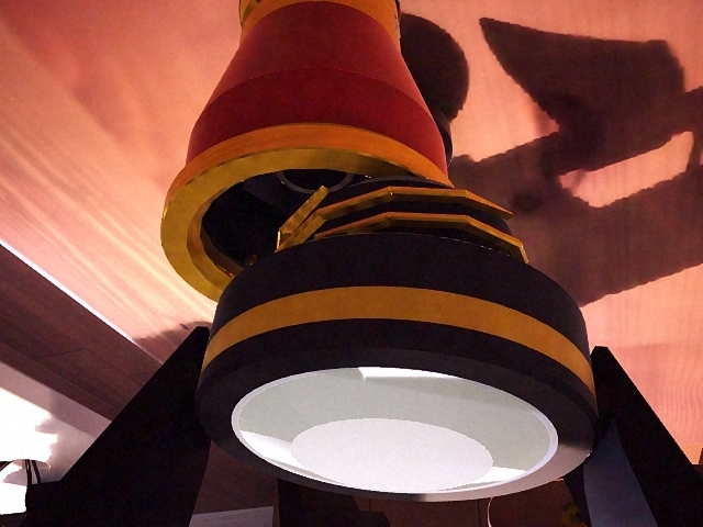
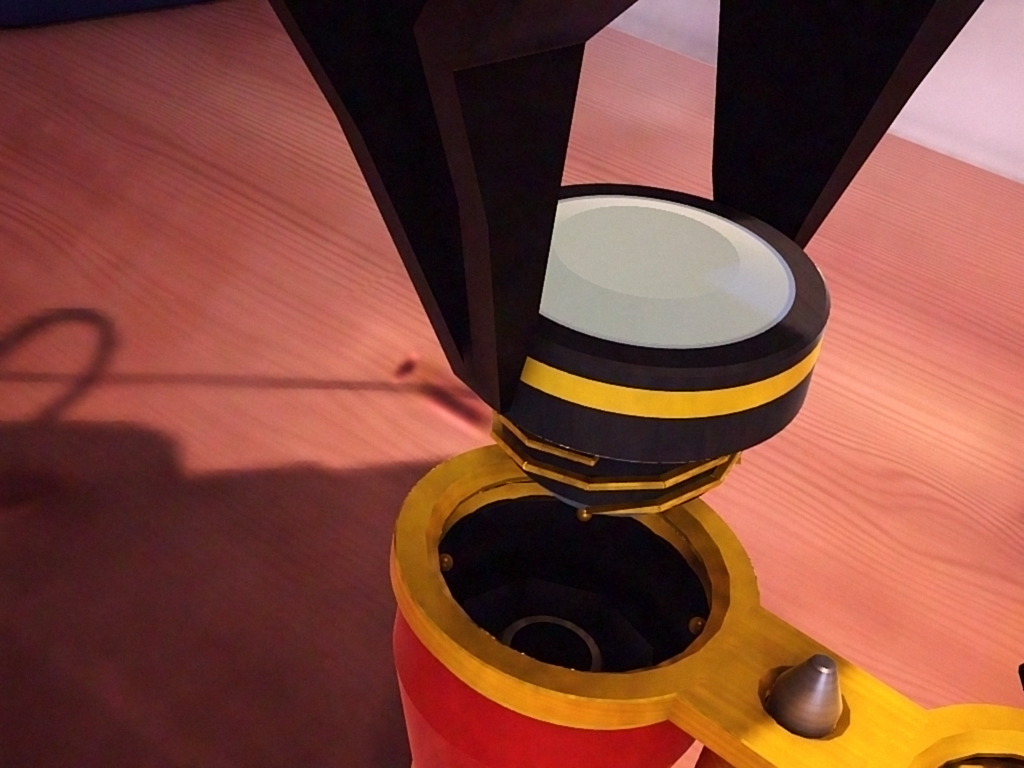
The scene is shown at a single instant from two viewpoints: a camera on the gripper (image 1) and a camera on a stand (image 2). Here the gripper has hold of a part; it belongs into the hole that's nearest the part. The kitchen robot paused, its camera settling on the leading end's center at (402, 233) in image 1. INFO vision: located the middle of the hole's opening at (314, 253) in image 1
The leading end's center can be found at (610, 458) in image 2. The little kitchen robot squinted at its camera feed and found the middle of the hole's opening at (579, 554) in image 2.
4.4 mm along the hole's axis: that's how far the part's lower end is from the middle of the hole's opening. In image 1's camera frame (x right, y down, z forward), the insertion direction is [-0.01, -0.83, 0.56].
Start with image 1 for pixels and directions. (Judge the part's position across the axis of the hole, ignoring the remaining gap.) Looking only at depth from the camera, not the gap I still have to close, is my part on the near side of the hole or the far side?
It's on the near side.
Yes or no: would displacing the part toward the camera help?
No
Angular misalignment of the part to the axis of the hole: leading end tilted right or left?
right
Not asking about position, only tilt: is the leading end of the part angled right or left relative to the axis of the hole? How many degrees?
6 degrees right
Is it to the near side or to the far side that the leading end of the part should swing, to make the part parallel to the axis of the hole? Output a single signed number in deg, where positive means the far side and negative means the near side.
-2
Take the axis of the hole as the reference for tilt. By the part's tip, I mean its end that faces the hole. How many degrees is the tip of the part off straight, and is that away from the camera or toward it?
2°, away from the camera
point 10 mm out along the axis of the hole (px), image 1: (313, 301)
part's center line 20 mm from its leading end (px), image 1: (396, 341)
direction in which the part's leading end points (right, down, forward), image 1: [0.09, -0.81, 0.58]
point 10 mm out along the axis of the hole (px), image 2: (594, 501)
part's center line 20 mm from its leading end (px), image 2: (628, 353)
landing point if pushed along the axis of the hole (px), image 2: (604, 480)
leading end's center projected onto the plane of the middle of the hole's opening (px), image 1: (400, 211)
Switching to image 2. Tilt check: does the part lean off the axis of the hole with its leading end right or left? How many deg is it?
5 degrees right
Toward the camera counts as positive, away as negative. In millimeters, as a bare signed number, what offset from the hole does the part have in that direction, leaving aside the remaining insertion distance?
-18.9
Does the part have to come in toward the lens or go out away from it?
in
